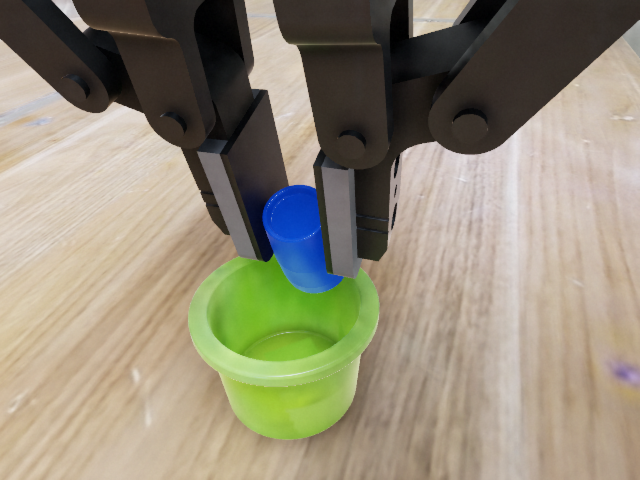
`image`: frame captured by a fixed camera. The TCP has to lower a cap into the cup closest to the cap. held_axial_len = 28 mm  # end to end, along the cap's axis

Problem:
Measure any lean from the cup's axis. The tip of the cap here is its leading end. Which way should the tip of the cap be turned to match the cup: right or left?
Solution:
Left

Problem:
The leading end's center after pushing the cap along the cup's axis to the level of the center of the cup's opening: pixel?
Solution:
(317, 277)

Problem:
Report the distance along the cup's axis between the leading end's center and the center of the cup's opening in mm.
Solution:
5.1 mm

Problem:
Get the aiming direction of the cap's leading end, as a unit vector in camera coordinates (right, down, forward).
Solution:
[0.18, 0.47, 0.87]

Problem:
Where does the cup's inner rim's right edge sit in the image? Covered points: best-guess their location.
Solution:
(360, 293)

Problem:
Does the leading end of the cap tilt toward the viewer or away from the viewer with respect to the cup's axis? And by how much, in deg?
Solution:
Away, 25°

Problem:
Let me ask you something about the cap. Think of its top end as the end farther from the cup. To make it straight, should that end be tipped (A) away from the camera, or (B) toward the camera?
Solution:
A

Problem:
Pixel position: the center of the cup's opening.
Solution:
(284, 299)

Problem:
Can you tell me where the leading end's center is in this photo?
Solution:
(316, 263)

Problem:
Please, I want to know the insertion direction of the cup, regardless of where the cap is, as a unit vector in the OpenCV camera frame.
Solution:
[0.03, 0.82, 0.58]

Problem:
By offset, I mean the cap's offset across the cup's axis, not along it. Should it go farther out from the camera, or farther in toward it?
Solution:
Farther in toward the camera, 8.5 mm.
